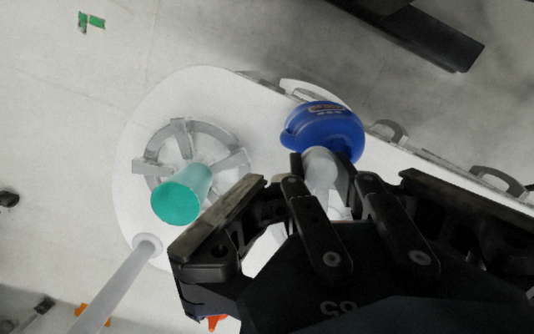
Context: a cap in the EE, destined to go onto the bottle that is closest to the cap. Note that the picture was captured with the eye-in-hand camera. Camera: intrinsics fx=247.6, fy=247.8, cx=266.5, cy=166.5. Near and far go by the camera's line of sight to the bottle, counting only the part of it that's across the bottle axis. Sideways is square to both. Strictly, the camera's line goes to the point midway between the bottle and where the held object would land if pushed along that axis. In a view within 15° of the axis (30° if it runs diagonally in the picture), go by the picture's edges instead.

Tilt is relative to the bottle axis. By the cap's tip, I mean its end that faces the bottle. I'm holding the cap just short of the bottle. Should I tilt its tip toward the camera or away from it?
Toward the camera.
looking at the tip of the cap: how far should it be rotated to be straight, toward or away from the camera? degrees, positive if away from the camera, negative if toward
-5°
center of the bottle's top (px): (340, 153)
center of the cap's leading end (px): (316, 163)
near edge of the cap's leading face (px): (307, 148)
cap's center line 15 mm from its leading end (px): (319, 169)
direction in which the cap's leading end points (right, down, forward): [0.06, -0.26, 0.96]
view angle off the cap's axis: 16°
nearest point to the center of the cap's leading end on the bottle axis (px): (343, 158)
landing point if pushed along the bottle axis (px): (314, 159)
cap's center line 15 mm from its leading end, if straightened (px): (319, 171)
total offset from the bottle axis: 18 mm
